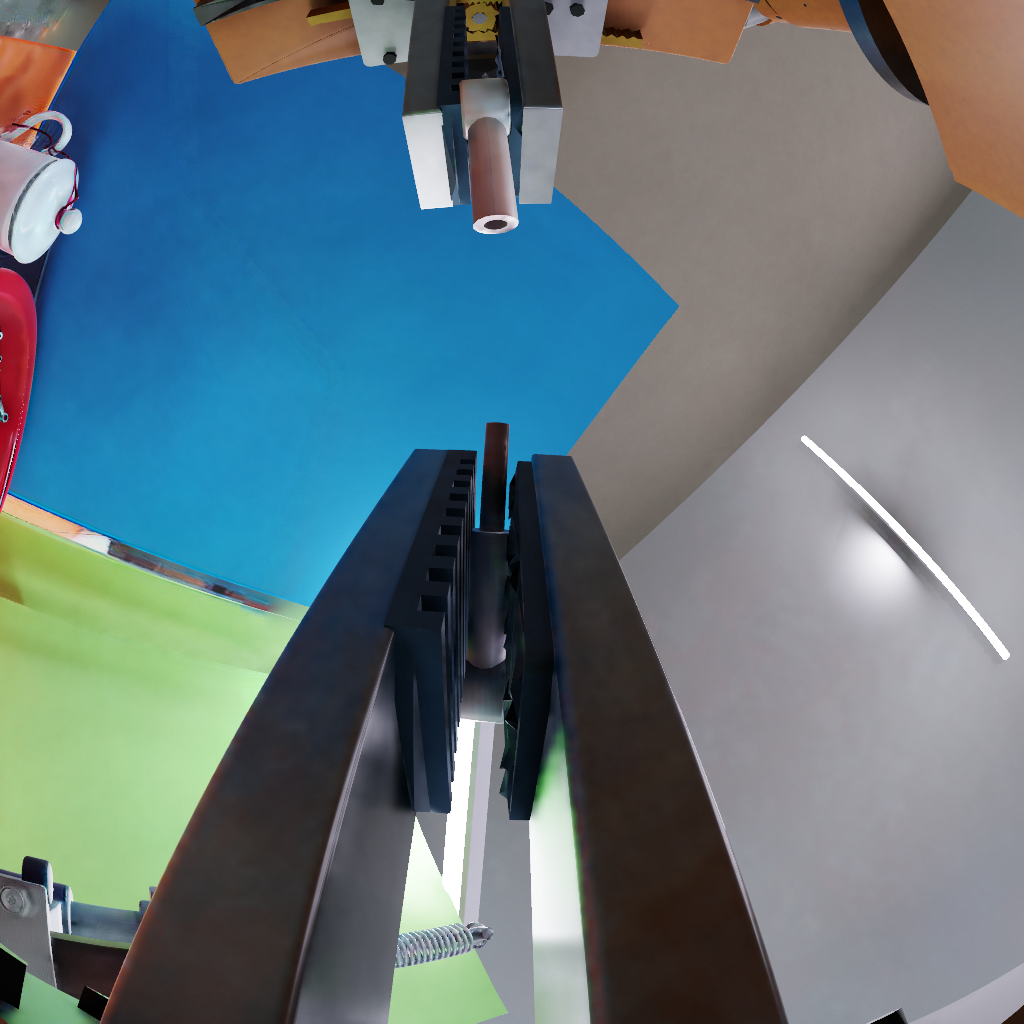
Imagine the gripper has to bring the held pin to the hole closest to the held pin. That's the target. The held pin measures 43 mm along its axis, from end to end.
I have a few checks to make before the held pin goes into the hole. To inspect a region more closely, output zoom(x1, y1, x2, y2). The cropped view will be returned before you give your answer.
zoom(130, 150, 740, 760)
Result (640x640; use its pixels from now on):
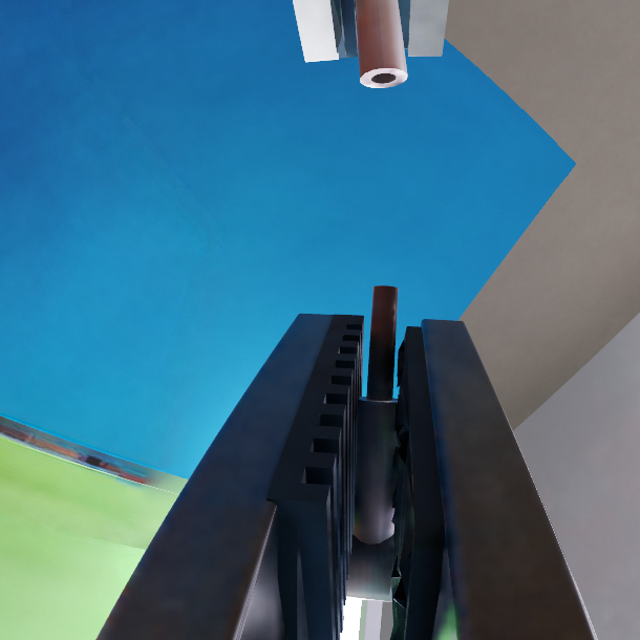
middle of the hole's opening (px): [383, 77]
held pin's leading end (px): [385, 285]
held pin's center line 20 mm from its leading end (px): [377, 438]
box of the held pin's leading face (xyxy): [373, 283, 398, 286]
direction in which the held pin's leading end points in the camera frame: [0.06, -1.00, -0.07]
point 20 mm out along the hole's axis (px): [389, 216]
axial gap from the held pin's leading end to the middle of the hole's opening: 28.6 mm
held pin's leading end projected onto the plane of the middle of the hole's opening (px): [377, 84]
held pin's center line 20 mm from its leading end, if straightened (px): [393, 438]
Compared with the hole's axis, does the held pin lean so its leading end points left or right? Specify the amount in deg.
right, 6 deg
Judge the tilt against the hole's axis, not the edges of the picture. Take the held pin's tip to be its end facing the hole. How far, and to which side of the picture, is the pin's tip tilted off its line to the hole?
6° to the right
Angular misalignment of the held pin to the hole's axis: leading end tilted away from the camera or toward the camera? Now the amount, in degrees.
away, 1 deg
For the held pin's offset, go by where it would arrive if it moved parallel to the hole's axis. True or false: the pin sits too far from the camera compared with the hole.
True
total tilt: 6 deg
